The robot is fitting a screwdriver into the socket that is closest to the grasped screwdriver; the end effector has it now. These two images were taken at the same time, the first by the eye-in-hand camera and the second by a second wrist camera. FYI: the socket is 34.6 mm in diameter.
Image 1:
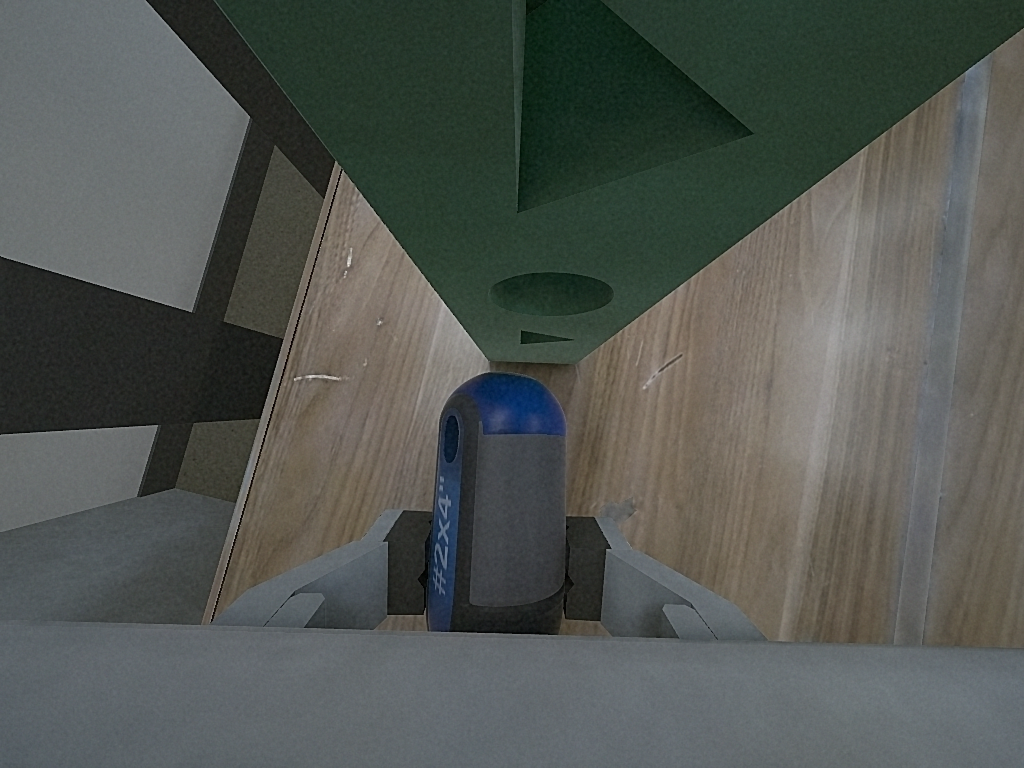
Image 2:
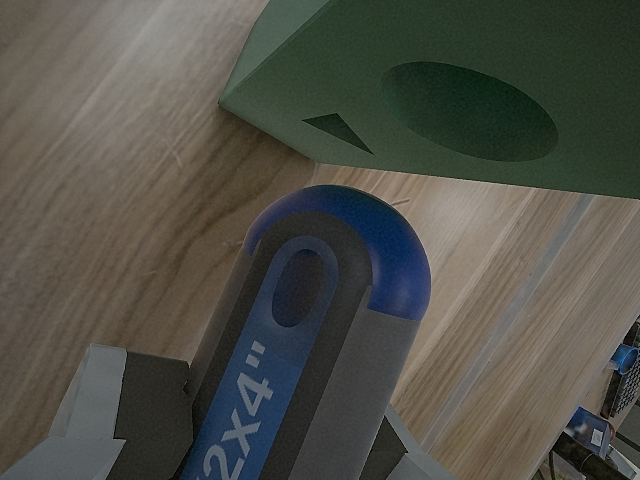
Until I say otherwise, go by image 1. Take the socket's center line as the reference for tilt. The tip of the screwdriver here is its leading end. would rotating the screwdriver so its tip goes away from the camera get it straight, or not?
no
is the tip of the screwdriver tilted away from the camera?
yes
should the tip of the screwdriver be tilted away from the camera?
no
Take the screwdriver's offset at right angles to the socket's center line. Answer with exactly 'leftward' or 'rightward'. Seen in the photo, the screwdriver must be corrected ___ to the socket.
rightward
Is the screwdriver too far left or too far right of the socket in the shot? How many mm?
Left, 11.4 mm
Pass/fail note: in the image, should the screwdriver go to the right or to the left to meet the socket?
To the right
